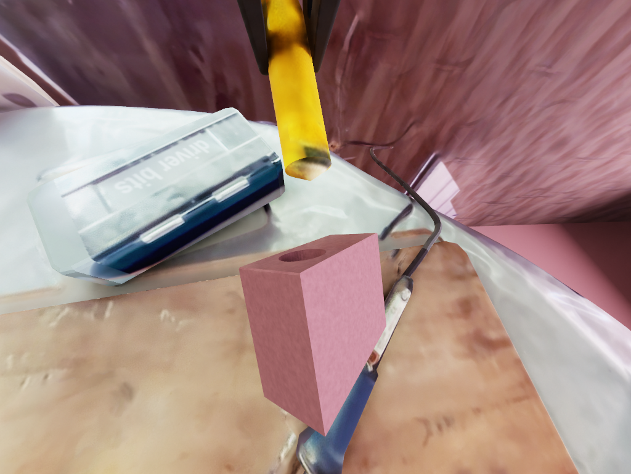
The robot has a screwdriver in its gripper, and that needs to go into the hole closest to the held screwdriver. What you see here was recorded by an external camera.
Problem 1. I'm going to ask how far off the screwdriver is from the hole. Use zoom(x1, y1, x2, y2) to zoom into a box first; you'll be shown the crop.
zoom(180, 0, 540, 360)
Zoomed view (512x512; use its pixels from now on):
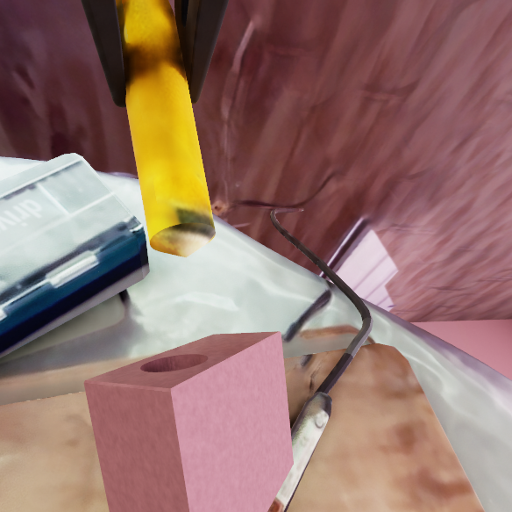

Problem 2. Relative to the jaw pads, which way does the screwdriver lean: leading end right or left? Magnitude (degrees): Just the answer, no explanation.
0°

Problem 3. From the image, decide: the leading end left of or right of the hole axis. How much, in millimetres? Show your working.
Leading end at (186, 257), hole at (174, 362)
Gap along the axis ≈ 27.6 mm
Pushed straight in, it lands at (199, 357)
Its miss has a component of 26.0 px right
Scale that way ≈ 3.58 px/mm
Offset = 26.0 / 3.58 = 7.3 mm
=> right, 7.3 mm

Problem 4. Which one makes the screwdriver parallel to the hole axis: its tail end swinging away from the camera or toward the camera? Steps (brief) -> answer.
If it were straight, the screwdriver would be seen about 97° from end-on
It's seen about 110° from end-on
Its tail end leans 110 - 97 = 13° away from the camera, so its leading end points toward the camera
=> toward

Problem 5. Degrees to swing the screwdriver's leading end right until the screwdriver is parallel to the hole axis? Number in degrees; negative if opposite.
-2
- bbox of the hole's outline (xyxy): [140, 354, 208, 372]
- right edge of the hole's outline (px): (208, 357)
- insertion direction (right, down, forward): [0.14, 0.98, 0.14]
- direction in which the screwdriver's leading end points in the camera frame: [0.17, 0.98, -0.08]
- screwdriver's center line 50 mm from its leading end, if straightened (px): (157, 49)
